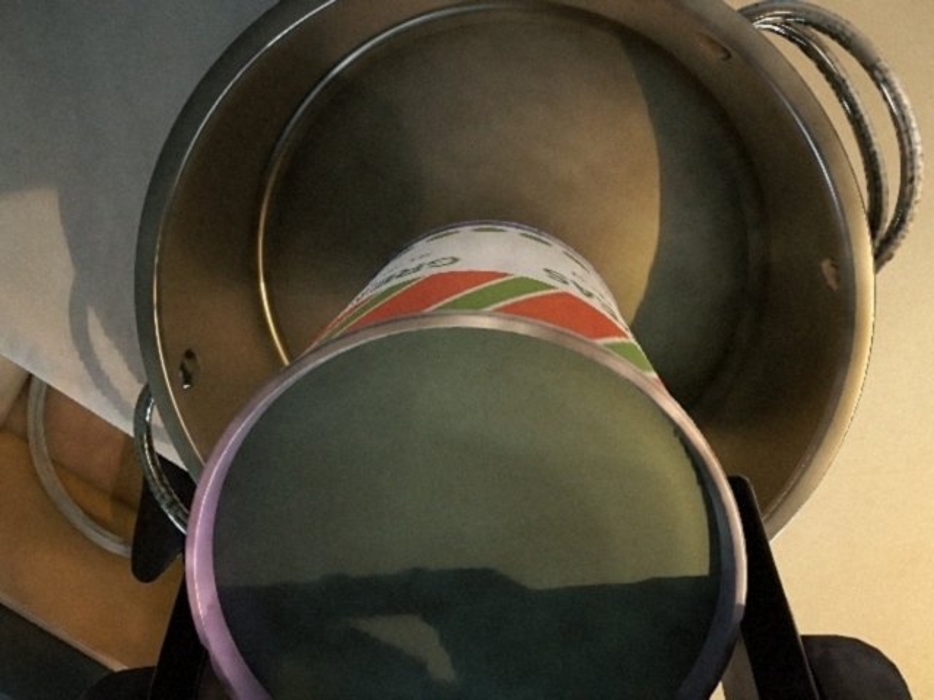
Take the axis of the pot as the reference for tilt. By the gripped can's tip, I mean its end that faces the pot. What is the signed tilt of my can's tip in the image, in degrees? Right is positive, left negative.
-2°
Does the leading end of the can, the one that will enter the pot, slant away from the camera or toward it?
away
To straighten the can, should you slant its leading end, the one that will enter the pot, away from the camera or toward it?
toward
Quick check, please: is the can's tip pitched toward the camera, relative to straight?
No
